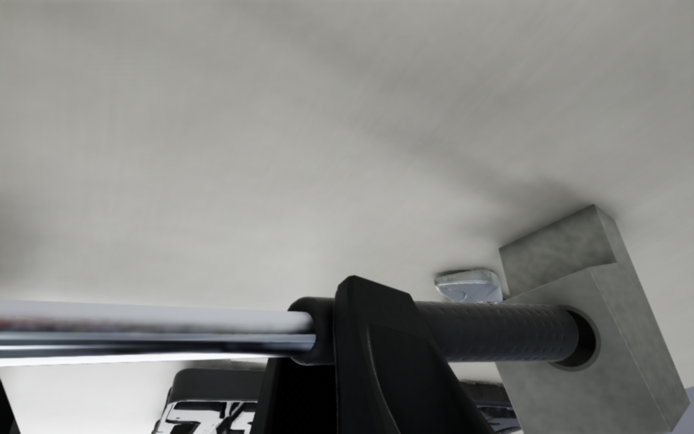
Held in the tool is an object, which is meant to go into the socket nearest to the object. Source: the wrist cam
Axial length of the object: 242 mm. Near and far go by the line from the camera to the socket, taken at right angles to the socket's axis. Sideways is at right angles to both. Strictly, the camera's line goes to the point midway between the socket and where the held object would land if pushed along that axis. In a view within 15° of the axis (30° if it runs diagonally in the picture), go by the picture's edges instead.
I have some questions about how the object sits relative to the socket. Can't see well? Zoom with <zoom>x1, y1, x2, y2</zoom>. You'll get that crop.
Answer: <zoom>410, 194, 650, 434</zoom>
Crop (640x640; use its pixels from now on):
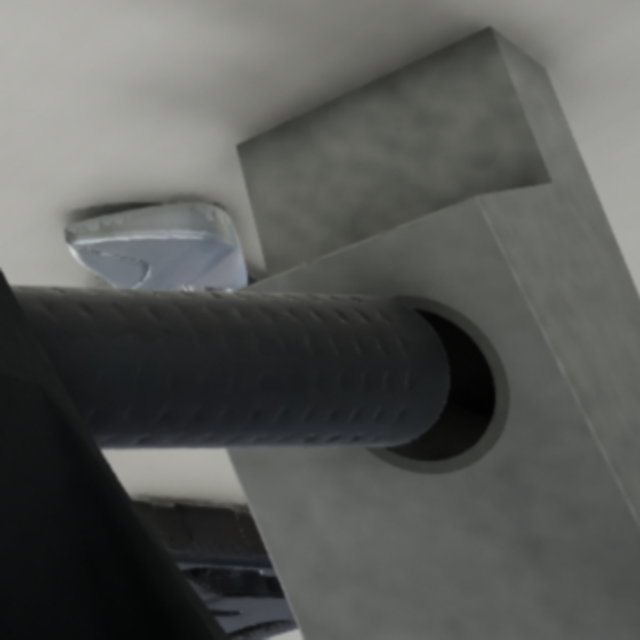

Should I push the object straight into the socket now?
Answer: No. Swing the object's rear end 10° down in the image, pivoting on its leading end. Shift the object 3.7 mm down in the image and 1.7 mm closer to the camera. Then guide it straight in.
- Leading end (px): [380, 370]
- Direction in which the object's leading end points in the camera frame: [0.73, 0.16, 0.66]
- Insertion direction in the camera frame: [0.68, 0.02, 0.74]
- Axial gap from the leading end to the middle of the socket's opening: 5.0 mm
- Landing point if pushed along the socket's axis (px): [392, 365]
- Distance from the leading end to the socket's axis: 4.1 mm
